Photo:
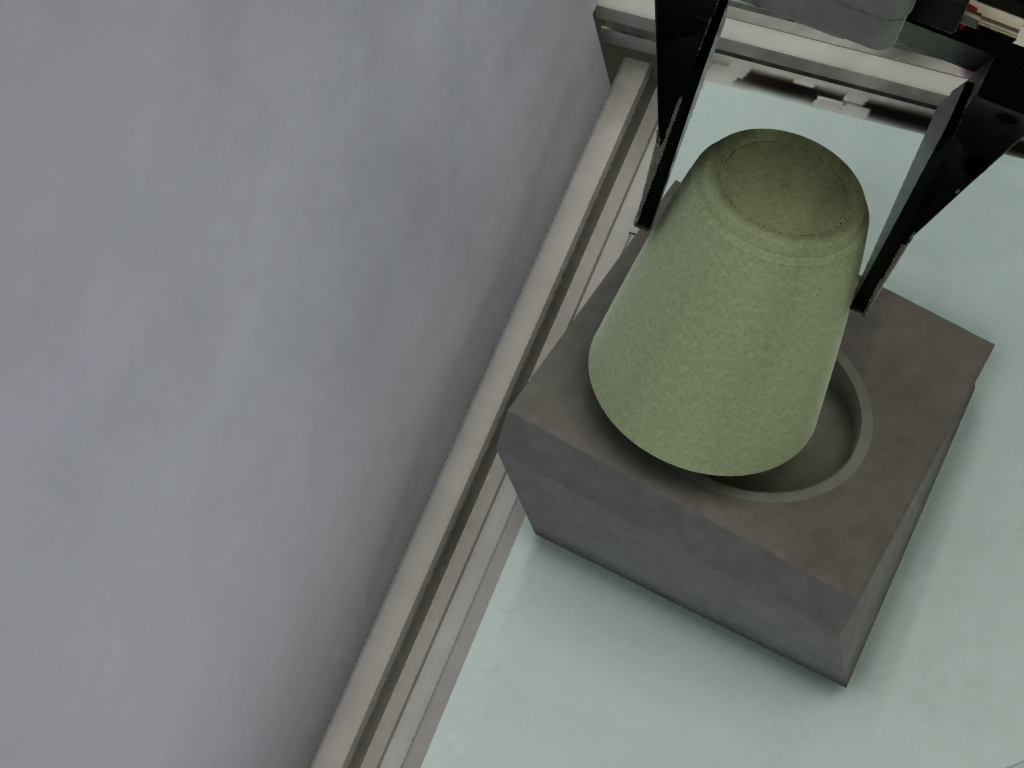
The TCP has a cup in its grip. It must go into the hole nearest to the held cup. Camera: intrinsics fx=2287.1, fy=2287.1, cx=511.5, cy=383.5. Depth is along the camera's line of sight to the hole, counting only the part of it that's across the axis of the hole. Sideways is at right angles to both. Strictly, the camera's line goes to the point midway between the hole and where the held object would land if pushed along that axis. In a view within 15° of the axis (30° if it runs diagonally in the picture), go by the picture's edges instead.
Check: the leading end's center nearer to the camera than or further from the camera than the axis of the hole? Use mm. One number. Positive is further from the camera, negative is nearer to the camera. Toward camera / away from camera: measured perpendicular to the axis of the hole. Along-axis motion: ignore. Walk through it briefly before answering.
Leading end at (703, 383), hole at (748, 397)
Gap along the axis ≈ 11.9 mm
Pushed straight in, it lands at (695, 404)
Its miss has a component of 27.1 px nearer to the camera
Scale that way ≈ 2.12 px/mm
Offset = 27.1 / 2.12 = 12.8 mm
Answer: -12.8
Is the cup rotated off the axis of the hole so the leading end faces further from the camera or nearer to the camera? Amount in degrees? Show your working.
If it were straight, the cup would be seen about 42° from end-on
It's seen about 44° from end-on
Its tail end leans 44 - 42 = 2° further from the camera, so its leading end points nearer to the camera
Answer: nearer, 2°
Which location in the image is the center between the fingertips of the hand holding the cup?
(752, 268)
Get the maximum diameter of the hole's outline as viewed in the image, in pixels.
237 px
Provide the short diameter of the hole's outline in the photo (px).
173 px
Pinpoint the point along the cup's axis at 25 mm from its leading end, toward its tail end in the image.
(723, 335)
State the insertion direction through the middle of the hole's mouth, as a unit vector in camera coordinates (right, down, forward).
[-0.19, 0.62, 0.76]
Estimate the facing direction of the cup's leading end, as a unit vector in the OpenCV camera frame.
[-0.20, 0.64, 0.74]
